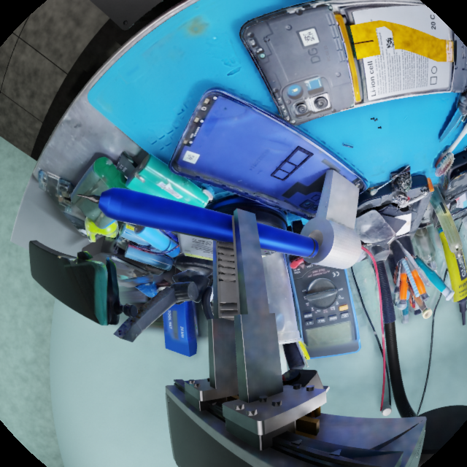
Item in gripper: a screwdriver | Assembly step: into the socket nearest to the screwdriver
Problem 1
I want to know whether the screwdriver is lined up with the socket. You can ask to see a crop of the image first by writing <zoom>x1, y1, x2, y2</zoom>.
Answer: <zoom>250, 200, 360, 310</zoom>
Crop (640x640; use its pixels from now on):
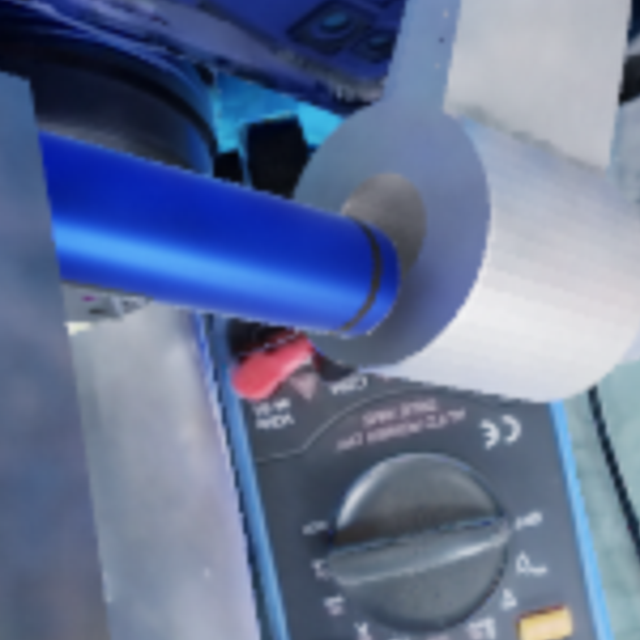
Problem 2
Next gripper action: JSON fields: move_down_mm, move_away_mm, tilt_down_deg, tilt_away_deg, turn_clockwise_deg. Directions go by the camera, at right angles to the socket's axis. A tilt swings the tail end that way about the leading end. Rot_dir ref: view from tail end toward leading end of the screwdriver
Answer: {"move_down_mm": -7.4, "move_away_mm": 1.8, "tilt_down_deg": -1, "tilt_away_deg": 4, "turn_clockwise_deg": 0}
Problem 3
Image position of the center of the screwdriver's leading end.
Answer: (360, 280)
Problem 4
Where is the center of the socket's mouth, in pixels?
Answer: (379, 231)
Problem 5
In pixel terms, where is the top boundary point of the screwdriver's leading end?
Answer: (374, 225)
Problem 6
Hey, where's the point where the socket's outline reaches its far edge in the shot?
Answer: (337, 221)
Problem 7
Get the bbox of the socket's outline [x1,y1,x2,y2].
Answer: [335, 173, 426, 290]
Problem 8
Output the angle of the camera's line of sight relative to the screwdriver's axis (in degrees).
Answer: 38
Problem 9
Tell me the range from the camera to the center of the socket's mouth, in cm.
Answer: 17.6 cm
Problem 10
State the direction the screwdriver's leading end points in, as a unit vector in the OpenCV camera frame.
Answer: [0.85, 0.19, 0.49]
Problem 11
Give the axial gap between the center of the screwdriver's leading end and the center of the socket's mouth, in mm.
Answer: 3.2
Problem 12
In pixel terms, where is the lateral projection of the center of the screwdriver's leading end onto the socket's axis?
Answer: (364, 227)
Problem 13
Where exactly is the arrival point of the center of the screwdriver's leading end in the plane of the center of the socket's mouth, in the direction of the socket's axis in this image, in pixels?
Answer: (374, 284)
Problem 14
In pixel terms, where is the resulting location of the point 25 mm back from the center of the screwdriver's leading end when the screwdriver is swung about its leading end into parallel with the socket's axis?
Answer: (233, 248)
